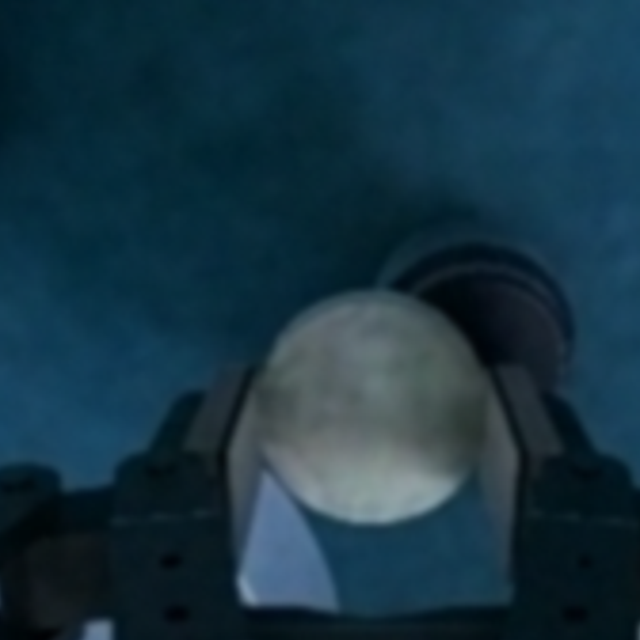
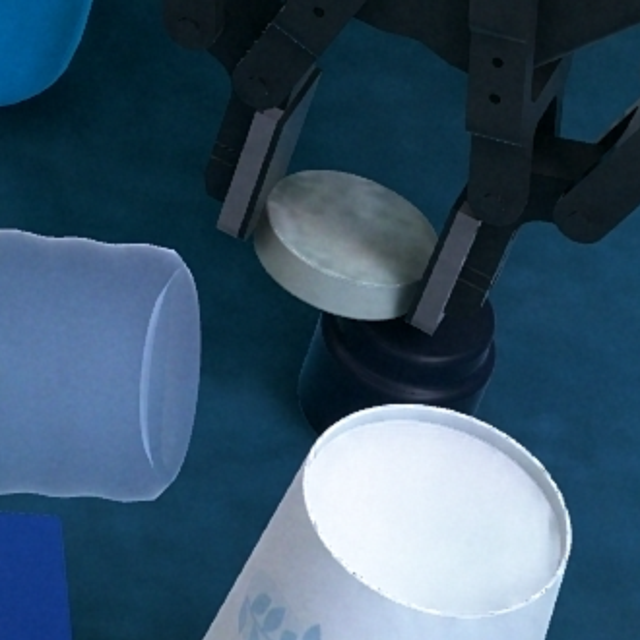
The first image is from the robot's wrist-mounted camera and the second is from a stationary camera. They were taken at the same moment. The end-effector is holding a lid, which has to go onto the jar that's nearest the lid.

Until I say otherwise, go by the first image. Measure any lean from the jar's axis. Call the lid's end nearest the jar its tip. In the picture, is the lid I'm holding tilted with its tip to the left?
Yes
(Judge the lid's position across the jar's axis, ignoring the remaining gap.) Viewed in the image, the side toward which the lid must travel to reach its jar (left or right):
Right
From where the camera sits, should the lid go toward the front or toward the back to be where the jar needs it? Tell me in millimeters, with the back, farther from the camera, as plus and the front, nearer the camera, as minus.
-2.4 mm
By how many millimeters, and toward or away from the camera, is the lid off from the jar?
2.4 mm away from the camera.
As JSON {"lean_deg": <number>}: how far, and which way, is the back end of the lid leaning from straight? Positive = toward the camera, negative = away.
{"lean_deg": 8}
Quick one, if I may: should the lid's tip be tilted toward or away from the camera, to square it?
Toward
